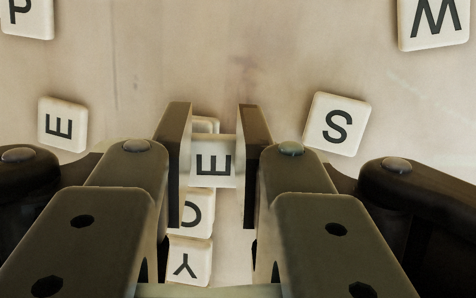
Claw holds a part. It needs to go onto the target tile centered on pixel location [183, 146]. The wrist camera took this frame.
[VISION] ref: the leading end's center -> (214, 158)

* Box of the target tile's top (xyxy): [157, 117, 210, 174]
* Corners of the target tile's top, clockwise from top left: (157, 117), (210, 123), (208, 174), (157, 168)
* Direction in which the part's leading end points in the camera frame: [-0.02, -0.51, 0.86]
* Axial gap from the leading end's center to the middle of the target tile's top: 5.8 mm
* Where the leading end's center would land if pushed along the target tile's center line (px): (218, 152)
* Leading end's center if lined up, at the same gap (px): (177, 151)
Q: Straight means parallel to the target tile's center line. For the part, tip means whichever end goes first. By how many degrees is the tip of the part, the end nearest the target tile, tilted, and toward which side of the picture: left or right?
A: 11.1° to the left
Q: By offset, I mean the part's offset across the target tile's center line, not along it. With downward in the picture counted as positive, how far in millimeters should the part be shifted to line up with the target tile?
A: -1.4 mm
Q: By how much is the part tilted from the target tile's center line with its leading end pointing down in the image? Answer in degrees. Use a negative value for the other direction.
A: -11.8
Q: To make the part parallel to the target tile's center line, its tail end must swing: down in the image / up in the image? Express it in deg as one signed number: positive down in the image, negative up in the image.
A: -11.8
